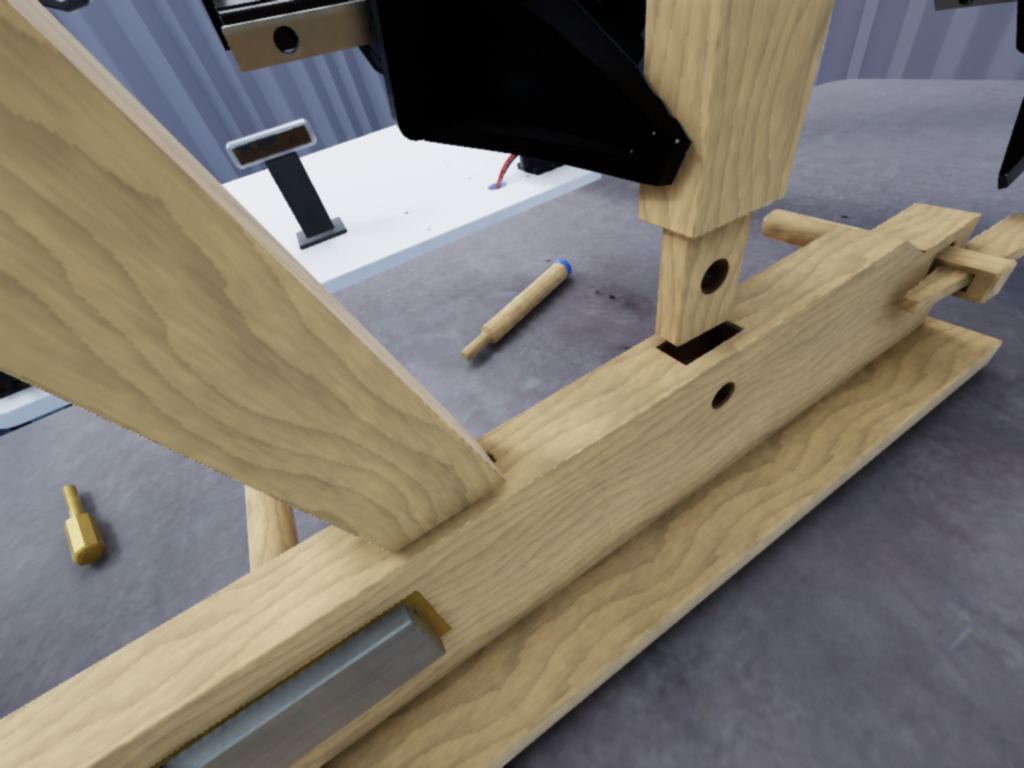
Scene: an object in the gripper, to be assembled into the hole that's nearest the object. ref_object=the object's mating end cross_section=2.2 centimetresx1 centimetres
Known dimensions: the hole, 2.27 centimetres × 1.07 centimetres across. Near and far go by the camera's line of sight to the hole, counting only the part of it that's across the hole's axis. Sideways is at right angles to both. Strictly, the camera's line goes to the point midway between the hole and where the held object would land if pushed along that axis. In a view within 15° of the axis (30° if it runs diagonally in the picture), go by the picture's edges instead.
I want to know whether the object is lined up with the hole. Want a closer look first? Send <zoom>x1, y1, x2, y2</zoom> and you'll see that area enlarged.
<zoom>400, 0, 880, 480</zoom>
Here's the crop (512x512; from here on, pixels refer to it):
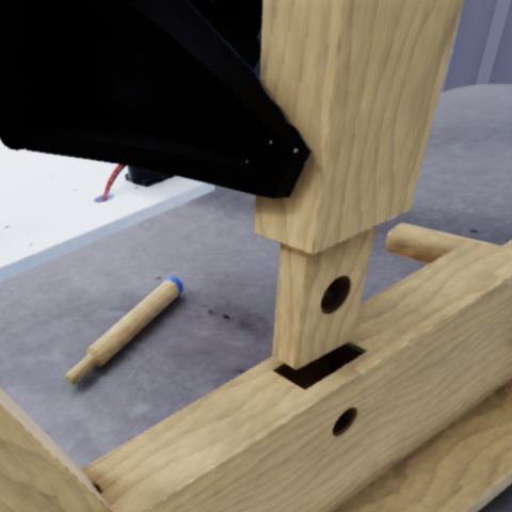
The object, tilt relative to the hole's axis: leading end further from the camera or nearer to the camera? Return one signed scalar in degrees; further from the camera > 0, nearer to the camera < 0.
-1
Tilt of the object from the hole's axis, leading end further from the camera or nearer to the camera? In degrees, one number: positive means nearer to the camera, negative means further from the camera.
1
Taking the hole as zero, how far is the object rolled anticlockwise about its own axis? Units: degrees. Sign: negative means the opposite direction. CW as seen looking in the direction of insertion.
-1
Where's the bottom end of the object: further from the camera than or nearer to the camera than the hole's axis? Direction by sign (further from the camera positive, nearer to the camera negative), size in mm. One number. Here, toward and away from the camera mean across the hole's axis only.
2.0
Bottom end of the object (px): [311, 349]
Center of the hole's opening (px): [319, 360]
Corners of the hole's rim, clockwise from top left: [274, 370], [332, 335], [366, 350], [305, 388]
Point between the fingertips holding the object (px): [355, 164]
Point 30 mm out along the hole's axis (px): [330, 261]
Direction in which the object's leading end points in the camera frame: [0.16, 0.73, 0.66]
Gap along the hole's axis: 2.3 mm
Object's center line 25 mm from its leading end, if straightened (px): [319, 268]
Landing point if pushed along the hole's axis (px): [310, 355]
